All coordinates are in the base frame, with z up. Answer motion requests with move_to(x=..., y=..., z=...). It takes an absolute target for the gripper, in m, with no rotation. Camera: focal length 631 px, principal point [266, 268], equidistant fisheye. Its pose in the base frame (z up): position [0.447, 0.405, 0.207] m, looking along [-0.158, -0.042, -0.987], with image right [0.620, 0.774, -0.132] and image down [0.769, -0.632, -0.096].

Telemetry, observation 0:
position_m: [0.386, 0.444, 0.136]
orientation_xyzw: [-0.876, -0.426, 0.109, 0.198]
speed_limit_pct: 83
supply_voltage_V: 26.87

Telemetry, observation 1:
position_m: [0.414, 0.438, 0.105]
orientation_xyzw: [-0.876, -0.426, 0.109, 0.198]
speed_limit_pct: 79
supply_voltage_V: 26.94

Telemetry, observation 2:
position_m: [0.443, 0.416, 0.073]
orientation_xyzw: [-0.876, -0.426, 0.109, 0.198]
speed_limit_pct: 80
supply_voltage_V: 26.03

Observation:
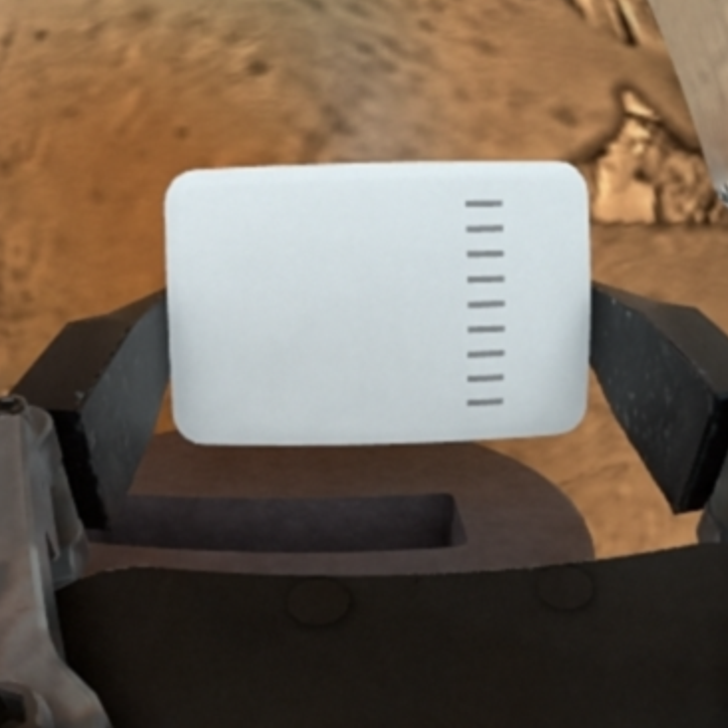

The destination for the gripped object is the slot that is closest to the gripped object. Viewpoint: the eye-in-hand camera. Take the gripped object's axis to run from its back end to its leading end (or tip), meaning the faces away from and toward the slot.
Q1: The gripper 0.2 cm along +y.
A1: move_to(x=0.443, y=0.418, z=0.073)

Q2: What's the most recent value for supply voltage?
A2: 26.03 V

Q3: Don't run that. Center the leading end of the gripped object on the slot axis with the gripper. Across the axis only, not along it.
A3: move_to(x=0.429, y=0.396, z=0.078)
